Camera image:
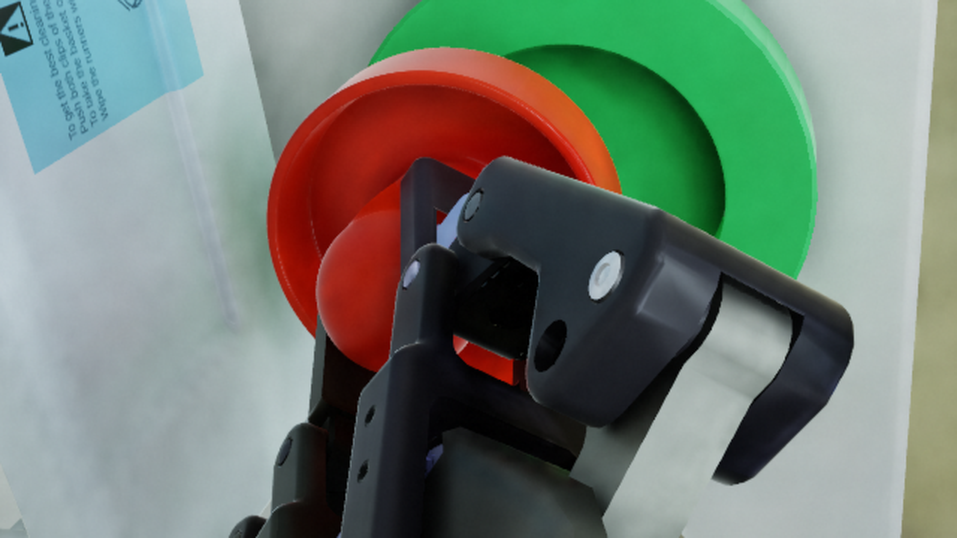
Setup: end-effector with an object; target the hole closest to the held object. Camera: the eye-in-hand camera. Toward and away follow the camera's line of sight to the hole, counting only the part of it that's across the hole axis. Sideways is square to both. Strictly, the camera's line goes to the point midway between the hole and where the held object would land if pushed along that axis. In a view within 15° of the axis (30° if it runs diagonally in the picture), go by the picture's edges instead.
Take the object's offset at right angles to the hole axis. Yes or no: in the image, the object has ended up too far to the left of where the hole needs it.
Yes
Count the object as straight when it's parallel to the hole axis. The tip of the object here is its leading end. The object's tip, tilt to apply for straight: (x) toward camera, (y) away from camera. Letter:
x
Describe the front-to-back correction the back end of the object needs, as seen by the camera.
Leaning away from the camera
